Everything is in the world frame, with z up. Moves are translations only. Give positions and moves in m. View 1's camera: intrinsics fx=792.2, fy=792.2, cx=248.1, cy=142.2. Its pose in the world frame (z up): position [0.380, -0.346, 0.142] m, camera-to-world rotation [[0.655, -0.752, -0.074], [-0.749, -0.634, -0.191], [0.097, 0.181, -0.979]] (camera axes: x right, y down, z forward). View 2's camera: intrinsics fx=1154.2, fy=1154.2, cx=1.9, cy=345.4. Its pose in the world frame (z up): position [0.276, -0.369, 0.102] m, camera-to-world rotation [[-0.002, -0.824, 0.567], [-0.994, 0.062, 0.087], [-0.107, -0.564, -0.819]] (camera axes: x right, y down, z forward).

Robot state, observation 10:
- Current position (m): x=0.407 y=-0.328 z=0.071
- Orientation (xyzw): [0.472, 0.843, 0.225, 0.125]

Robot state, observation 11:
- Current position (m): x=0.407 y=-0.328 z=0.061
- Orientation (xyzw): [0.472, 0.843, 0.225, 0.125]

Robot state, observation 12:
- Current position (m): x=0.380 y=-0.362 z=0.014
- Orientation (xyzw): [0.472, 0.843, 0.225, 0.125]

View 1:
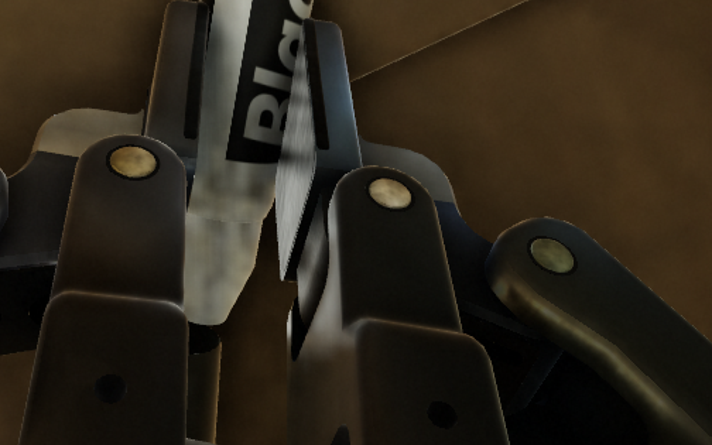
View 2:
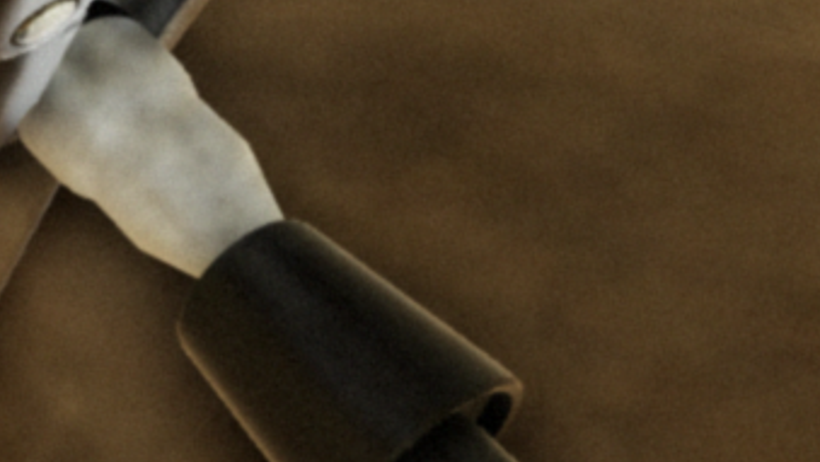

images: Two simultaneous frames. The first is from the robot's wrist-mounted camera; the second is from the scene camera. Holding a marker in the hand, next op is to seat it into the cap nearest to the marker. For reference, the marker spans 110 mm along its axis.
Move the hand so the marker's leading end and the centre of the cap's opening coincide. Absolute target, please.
x=0.375 y=-0.360 z=0.016
